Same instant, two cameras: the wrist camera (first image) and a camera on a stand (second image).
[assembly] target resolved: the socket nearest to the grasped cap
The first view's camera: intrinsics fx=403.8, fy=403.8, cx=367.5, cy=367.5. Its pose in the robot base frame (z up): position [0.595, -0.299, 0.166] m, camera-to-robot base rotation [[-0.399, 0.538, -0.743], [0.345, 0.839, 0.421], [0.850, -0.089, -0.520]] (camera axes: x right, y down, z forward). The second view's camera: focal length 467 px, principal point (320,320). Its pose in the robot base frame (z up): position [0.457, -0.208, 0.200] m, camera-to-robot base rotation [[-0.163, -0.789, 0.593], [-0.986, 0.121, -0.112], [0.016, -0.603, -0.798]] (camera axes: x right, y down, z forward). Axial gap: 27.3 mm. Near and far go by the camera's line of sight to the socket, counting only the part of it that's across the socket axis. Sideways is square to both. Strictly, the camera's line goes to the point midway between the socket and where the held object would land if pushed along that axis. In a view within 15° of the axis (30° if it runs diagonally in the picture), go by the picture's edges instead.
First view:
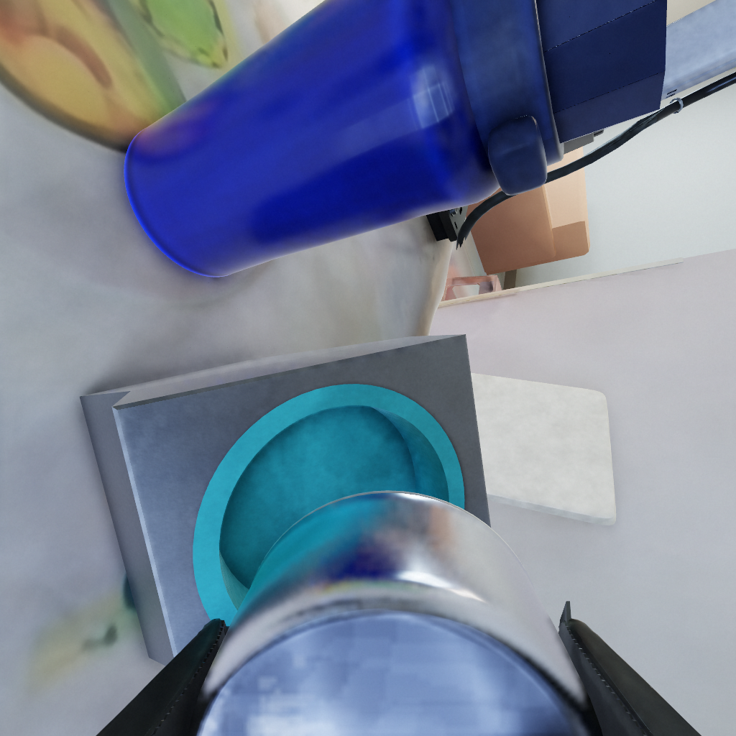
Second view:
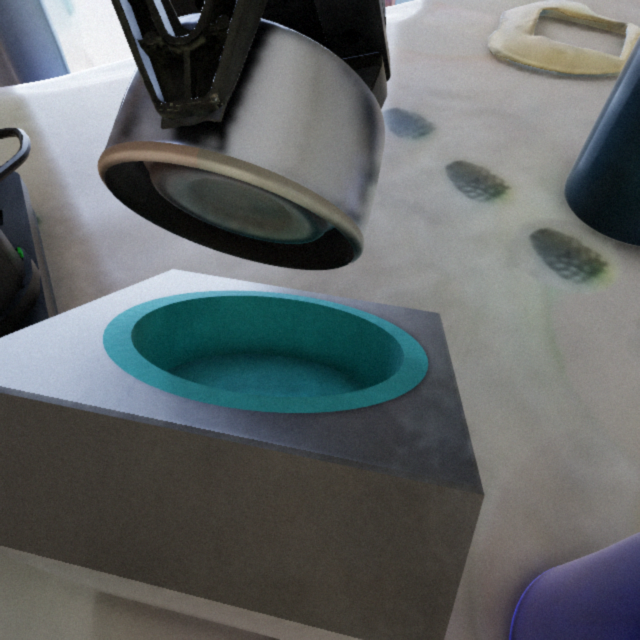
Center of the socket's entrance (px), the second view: (272,333)
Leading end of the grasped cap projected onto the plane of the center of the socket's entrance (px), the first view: (349,571)
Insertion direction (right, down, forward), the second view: [-0.12, 0.94, 0.31]
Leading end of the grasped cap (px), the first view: (391,629)
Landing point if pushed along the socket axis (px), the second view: (227,322)
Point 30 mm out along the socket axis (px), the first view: (395,578)

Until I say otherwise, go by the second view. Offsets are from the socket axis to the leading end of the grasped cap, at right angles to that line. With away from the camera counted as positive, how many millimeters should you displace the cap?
-6.2 mm

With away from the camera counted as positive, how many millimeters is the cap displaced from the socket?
6.2 mm

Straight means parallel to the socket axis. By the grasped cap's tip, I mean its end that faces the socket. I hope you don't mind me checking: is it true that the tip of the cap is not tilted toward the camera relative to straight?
No

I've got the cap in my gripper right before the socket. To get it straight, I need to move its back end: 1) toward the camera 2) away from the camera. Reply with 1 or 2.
1

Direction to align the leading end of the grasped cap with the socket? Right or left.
Right

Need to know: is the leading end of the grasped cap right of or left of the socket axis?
Left
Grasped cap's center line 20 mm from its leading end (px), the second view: (253,159)
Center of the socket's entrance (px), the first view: (348,526)
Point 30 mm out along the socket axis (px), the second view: (283,225)
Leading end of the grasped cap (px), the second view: (234,227)
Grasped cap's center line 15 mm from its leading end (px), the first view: (391,682)

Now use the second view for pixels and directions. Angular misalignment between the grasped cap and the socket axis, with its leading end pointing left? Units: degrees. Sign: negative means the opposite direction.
11

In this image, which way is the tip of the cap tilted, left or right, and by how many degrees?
Left, 11 degrees

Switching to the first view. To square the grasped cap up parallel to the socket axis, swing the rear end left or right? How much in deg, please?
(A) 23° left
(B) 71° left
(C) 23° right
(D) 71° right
C

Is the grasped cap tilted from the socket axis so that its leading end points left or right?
Right

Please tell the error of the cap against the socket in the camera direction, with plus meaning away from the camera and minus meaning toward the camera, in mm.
+11.7 mm

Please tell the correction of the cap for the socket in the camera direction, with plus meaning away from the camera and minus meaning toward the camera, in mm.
-11.7 mm
